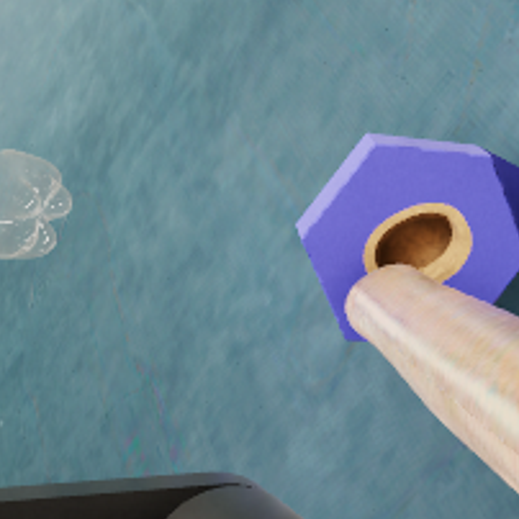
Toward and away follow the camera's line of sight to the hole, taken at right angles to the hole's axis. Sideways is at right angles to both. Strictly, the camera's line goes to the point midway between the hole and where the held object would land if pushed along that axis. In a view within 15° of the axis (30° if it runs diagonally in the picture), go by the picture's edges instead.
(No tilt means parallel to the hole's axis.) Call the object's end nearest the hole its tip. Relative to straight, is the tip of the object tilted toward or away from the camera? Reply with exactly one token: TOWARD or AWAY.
AWAY

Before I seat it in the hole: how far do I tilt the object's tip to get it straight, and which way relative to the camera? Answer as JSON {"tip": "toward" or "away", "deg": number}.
{"tip": "toward", "deg": 12}

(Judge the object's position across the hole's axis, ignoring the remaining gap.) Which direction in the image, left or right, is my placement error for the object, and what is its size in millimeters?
Left, 17 mm

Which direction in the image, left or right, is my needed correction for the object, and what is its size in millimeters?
Right, 17 mm

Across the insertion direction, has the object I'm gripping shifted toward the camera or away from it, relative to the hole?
It has shifted away from the camera.

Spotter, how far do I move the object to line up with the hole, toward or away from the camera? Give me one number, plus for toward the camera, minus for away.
+8 mm
